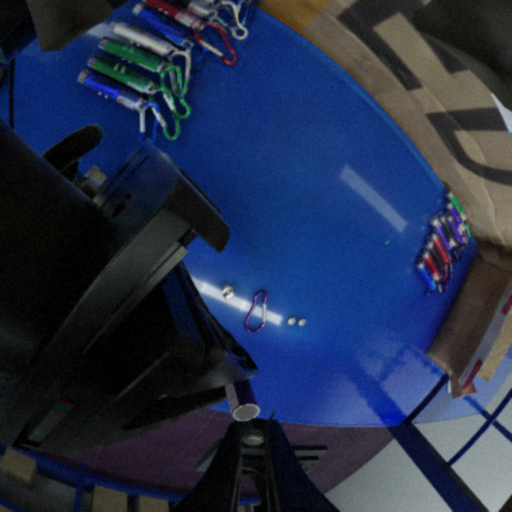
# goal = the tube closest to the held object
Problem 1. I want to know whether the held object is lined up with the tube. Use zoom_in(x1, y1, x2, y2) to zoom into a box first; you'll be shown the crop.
zoom_in(180, 370, 280, 470)
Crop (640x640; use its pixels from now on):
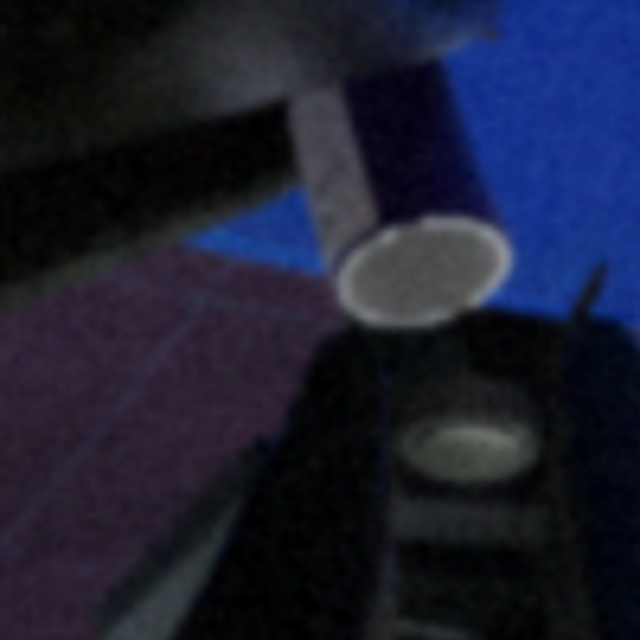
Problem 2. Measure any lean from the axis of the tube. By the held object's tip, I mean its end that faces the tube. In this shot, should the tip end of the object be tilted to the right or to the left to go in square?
It should be tilted to the left.
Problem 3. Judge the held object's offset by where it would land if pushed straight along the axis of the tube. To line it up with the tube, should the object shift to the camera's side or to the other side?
the other side
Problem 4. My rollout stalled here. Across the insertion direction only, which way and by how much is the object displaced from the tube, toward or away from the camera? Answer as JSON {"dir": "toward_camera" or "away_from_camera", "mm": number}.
{"dir": "toward_camera", "mm": 1}
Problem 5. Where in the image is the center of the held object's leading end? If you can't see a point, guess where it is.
(470, 411)
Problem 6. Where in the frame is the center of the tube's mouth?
(424, 273)
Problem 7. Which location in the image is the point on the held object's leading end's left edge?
(400, 416)
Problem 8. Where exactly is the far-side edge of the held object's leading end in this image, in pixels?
(479, 447)
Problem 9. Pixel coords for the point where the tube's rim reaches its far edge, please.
(436, 314)
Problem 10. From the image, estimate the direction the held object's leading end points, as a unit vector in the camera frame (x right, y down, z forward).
[0.01, -0.27, 0.96]
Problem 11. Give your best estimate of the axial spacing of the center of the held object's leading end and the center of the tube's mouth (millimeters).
13
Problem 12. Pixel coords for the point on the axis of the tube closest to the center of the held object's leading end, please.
(470, 423)
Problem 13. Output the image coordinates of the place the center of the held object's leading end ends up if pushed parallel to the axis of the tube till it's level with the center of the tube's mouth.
(423, 260)
